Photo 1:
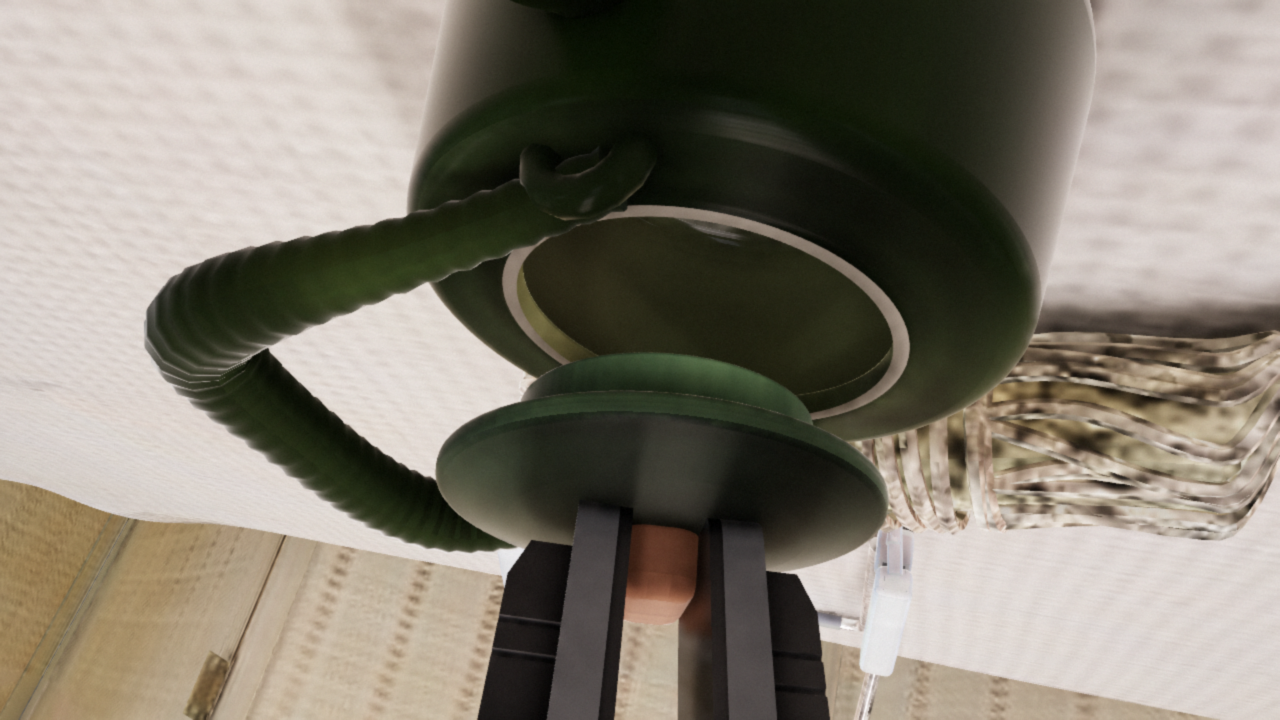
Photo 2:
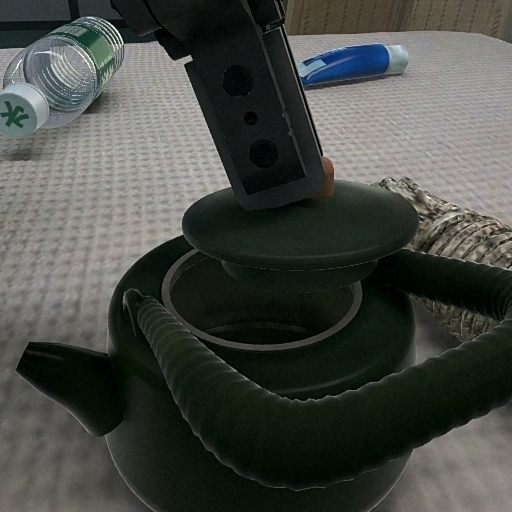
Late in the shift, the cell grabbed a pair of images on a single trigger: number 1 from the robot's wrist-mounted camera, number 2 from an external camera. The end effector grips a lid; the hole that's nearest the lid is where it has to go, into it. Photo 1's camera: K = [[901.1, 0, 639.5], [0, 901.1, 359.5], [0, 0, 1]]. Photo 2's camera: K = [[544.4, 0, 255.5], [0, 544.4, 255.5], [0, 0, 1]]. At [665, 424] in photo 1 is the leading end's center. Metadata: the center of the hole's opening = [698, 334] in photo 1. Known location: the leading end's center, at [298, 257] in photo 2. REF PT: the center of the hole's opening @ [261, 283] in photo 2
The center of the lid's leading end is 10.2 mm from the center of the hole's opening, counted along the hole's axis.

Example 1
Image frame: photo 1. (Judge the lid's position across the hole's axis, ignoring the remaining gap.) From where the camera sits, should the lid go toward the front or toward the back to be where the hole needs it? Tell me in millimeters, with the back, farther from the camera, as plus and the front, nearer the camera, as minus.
-10.0 mm

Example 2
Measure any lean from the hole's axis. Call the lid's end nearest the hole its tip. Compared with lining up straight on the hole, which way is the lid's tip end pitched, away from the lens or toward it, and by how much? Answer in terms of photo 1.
Away from the lens, 3°

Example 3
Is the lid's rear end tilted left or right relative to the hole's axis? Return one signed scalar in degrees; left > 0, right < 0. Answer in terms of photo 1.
-8
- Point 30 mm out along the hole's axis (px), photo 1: [653, 541]
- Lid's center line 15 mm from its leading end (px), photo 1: [657, 523]
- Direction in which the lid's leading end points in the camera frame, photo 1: [0.08, -0.87, 0.49]
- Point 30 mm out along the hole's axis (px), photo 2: [263, 186]
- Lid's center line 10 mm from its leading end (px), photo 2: [298, 222]
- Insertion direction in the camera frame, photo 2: [-0.01, 0.85, 0.53]
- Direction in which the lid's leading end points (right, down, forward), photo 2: [0.04, 0.91, 0.41]
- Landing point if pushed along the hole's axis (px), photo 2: [297, 287]
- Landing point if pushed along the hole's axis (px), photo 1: [679, 363]
